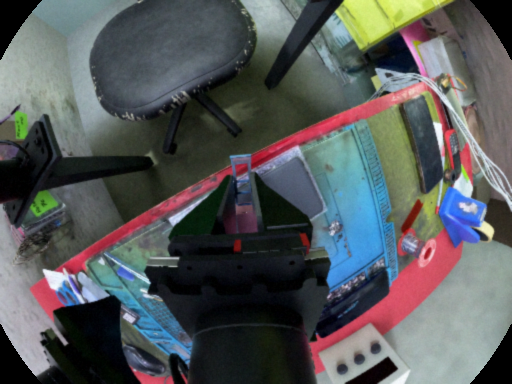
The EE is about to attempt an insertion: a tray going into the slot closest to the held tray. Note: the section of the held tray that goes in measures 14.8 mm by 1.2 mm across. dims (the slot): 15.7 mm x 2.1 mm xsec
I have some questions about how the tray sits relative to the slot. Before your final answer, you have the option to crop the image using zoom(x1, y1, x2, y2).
zoom(200, 140, 300, 240)
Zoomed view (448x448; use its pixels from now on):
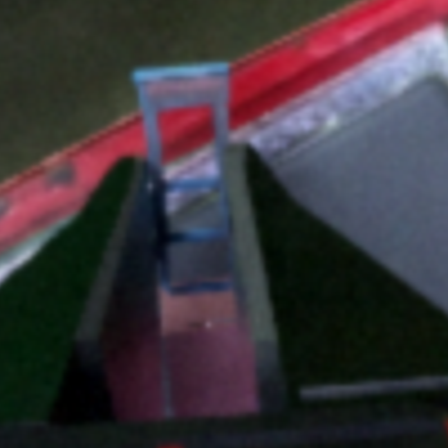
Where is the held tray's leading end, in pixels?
(201,292)
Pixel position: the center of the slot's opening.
(235,319)
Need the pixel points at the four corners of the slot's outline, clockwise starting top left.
(194,322), (275,314), (276,316), (195,325)
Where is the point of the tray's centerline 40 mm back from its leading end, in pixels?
(182,79)
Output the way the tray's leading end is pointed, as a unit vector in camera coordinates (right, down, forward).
[0.07, 0.94, 0.33]
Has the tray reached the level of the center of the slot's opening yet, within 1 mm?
No
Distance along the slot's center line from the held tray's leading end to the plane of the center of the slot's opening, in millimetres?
7 mm
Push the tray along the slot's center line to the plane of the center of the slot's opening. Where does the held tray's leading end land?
(204,327)
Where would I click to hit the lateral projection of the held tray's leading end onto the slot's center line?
(232,285)
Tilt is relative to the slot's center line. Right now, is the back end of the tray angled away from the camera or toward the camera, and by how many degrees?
Toward the camera, 9 degrees
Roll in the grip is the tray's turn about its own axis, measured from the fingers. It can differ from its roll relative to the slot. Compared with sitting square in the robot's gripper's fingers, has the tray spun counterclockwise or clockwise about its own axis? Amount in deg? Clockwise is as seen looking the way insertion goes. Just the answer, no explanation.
Clockwise, 1°
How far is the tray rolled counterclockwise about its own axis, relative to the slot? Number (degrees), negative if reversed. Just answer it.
-6
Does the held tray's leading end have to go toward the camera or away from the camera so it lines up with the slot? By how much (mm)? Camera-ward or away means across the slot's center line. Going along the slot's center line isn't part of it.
Unclear from this view: somewhere between 4 mm toward and 10 mm away. A closer look or another angle would help.
